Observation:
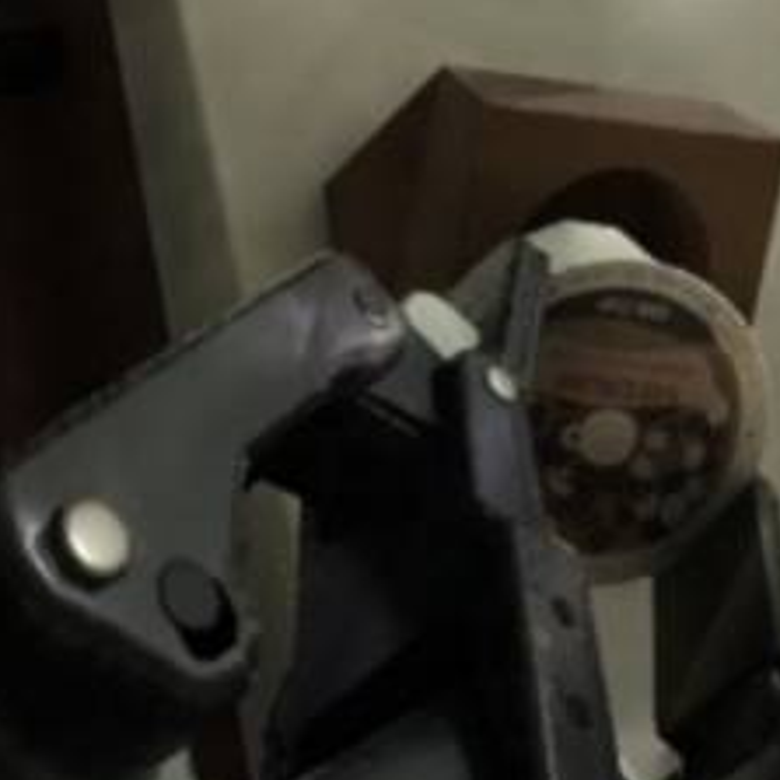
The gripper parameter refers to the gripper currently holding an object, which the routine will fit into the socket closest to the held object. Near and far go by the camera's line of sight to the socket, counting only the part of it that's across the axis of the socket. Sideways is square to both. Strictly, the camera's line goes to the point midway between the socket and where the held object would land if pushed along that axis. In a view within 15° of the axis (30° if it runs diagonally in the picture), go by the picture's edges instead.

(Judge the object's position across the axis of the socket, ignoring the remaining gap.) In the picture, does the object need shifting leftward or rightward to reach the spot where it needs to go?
It needs shifting rightward.
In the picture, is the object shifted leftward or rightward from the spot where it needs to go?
It's shifted leftward.
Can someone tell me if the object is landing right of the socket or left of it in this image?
It's landing left of it.
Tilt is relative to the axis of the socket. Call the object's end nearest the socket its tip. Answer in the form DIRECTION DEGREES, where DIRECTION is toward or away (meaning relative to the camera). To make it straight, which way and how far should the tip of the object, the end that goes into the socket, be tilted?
toward 11
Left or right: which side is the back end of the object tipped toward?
Left
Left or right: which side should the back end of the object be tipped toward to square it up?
Right
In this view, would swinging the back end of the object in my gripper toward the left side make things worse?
Yes
